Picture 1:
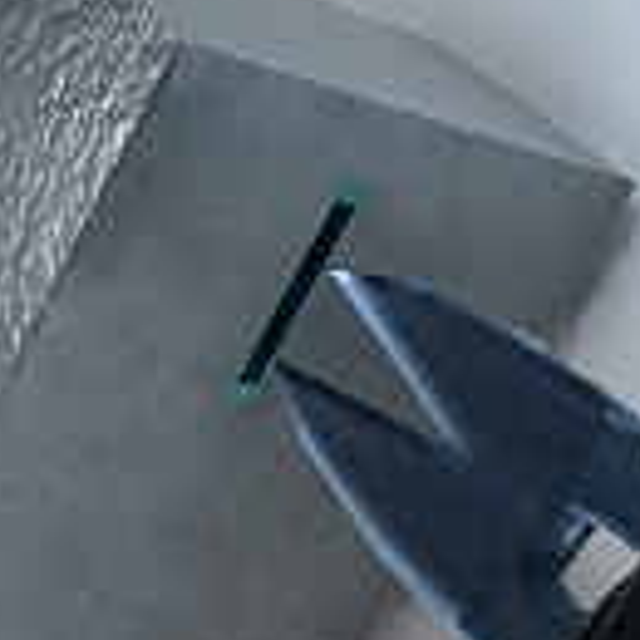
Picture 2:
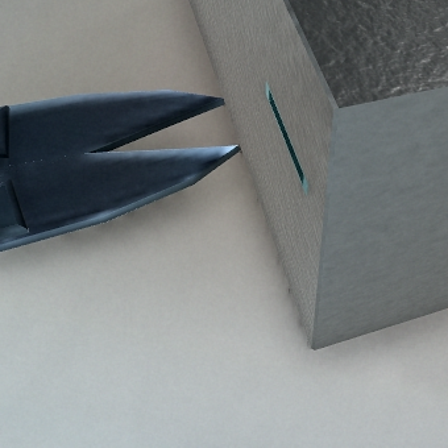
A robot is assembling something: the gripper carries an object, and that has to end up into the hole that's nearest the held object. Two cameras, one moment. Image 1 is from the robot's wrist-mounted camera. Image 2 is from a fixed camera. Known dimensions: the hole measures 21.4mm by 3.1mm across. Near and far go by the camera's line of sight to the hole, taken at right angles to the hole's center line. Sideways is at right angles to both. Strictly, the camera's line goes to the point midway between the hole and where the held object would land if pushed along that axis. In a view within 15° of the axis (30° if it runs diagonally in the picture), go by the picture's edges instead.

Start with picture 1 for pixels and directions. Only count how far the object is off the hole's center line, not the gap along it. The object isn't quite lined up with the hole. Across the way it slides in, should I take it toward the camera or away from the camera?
away
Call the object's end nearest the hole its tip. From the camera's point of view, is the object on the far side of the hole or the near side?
The near side
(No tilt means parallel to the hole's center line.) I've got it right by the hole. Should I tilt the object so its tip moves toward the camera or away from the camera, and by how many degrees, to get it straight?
Tip away from the camera, 2°
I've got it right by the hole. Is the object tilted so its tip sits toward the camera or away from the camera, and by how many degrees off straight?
Tip toward the camera, 2°
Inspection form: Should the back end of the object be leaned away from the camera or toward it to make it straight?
The back end should be leaned 2° toward the camera.
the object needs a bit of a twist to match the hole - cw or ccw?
ccw
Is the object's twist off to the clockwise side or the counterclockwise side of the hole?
clockwise
